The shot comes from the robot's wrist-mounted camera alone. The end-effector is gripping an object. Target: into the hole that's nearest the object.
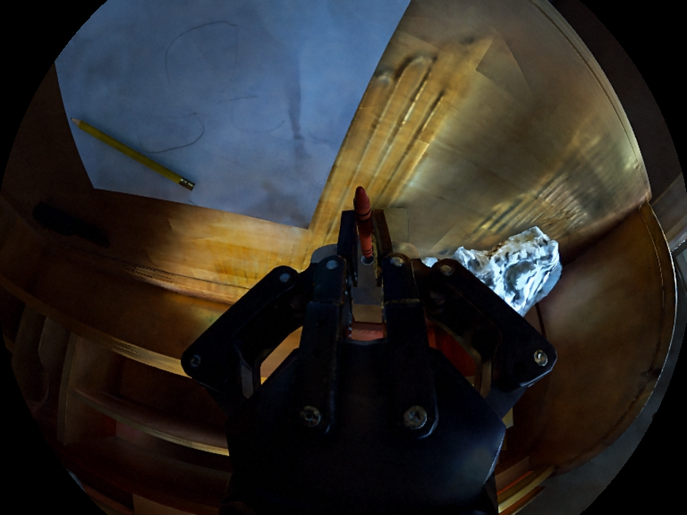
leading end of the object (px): (367, 252)
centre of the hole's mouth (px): (367, 259)
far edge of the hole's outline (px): (367, 254)
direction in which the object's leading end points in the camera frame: [0.13, 0.30, 0.94]
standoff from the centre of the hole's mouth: 9.1 mm
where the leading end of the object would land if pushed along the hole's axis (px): (367, 259)
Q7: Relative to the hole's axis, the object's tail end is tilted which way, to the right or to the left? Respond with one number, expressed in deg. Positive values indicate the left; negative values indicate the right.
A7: 0
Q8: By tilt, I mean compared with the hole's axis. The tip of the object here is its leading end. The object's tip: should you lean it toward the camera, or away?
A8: toward
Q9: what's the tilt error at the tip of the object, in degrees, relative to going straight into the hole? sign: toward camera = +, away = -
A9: -15°
